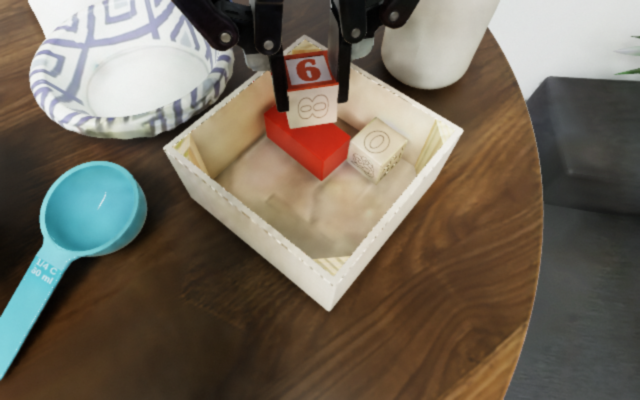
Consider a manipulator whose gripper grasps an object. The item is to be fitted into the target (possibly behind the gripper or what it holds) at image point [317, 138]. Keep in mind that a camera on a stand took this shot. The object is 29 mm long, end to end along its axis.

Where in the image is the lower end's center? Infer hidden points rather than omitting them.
(309, 109)

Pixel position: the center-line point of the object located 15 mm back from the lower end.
(308, 89)

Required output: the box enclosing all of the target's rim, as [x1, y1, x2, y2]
[172, 39, 454, 276]

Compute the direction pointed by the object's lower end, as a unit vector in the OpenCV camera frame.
[0.00, 0.55, 0.83]

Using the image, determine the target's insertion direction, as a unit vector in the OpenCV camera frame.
[-0.02, 0.46, 0.89]

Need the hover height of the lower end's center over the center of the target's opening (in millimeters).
9

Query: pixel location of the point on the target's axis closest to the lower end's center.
(317, 129)

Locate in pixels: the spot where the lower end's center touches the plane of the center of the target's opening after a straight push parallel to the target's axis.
(309, 119)

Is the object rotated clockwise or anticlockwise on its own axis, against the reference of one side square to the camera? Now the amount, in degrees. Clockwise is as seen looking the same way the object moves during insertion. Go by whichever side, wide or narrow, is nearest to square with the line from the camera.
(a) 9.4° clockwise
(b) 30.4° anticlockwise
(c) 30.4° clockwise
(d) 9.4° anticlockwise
d

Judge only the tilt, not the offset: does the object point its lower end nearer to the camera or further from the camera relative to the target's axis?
nearer

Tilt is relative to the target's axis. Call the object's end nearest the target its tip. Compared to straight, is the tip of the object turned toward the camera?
Yes

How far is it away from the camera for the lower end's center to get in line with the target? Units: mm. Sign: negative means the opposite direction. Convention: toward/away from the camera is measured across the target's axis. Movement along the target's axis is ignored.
-15

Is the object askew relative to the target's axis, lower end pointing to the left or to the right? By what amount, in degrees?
1.3° right
